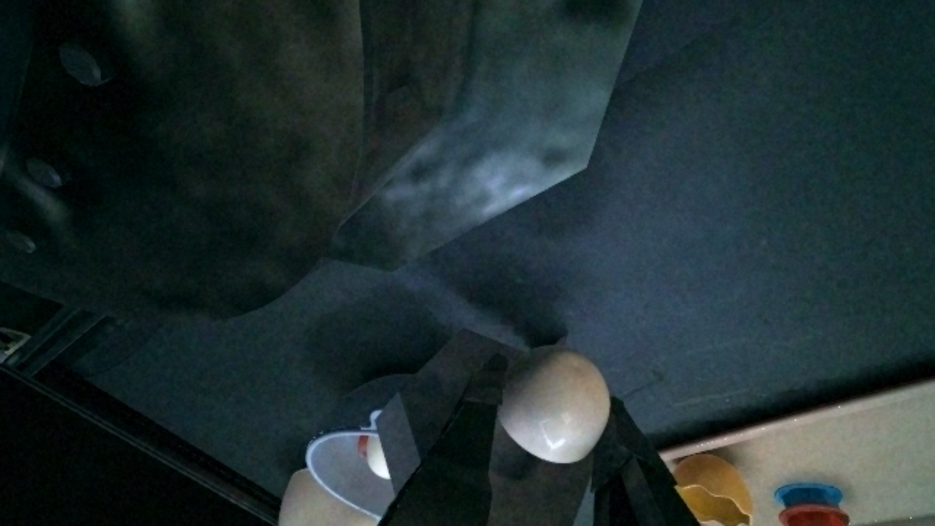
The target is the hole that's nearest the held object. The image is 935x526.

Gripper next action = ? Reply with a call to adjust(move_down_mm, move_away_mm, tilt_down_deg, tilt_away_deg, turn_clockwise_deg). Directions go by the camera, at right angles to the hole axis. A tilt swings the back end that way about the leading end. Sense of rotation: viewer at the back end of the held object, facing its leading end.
adjust(-4.1, -2.6, 13, 4, 0)
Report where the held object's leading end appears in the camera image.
(545, 412)
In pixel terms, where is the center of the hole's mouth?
(506, 426)
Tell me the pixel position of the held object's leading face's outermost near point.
(510, 439)
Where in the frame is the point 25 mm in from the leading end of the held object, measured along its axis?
(574, 369)
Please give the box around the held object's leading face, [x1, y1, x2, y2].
[494, 368, 595, 464]
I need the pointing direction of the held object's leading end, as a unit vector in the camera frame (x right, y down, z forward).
[-0.28, 0.76, 0.59]
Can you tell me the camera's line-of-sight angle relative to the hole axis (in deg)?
40 degrees
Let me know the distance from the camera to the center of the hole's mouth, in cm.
18.3 cm
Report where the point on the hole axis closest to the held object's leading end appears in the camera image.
(534, 405)
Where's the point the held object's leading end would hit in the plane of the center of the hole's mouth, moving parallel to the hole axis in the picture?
(516, 432)
